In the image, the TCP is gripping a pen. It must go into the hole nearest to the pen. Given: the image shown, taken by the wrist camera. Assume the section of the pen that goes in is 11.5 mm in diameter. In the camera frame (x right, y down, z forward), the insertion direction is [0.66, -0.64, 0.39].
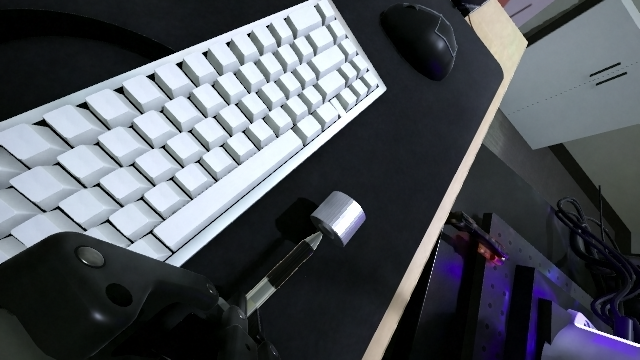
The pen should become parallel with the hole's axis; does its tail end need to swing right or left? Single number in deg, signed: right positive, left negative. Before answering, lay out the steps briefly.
Leading end at (322, 231)
50 mm back along its center line: (267, 285)
If it were straight, that would be at (271, 290)
The difference has a component of 5.3 px left
At about 1.59 px/mm, that's 5.3 / 1.59 = 3.3 mm
Its tail end leans asin(3.3 / 50) = 4° that way, so its leading end points right
=> 4
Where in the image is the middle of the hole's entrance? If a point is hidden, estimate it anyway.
(326, 231)
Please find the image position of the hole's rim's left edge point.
(318, 224)
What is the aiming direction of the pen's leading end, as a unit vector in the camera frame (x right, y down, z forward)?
[0.71, -0.61, 0.35]
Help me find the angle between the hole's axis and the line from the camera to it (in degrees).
77°
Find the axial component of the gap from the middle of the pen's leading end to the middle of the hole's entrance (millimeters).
2.1 mm
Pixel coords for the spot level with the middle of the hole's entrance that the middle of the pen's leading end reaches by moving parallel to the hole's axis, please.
(324, 229)
